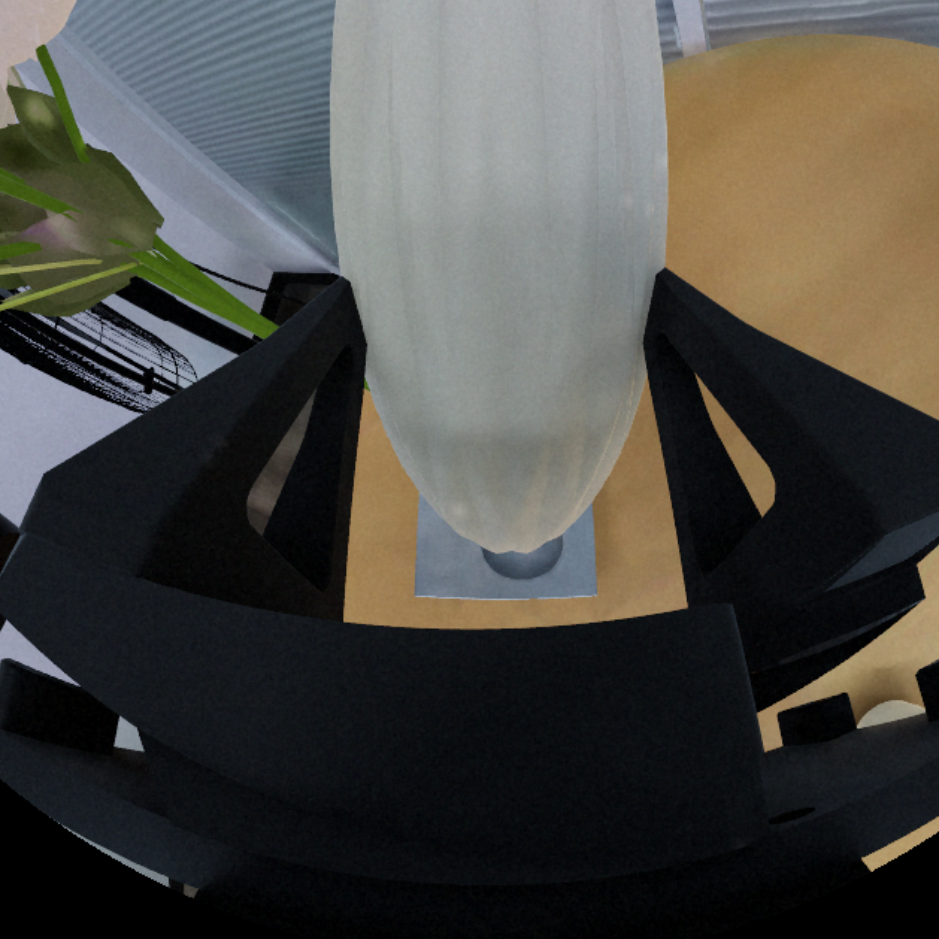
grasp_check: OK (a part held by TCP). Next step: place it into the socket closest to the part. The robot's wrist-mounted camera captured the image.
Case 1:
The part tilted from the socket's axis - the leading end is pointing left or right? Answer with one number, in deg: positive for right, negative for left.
0
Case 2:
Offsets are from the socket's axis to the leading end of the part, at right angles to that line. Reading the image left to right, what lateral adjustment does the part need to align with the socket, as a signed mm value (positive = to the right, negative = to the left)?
+4.4 mm
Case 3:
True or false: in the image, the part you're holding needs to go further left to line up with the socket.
False
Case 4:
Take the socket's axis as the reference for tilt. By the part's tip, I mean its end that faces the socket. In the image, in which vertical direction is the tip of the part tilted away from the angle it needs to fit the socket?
Down
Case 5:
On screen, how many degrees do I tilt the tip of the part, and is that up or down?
11°, up
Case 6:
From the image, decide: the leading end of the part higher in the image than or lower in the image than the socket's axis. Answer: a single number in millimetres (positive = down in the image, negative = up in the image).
0.4
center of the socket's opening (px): (522, 538)
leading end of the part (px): (511, 501)
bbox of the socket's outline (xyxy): [477, 496, 566, 579]
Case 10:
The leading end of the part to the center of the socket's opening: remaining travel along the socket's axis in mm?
Hard to tell from nearly end-on: about 170 to 214 mm. A side view would settle it.
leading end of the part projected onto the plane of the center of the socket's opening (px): (515, 538)
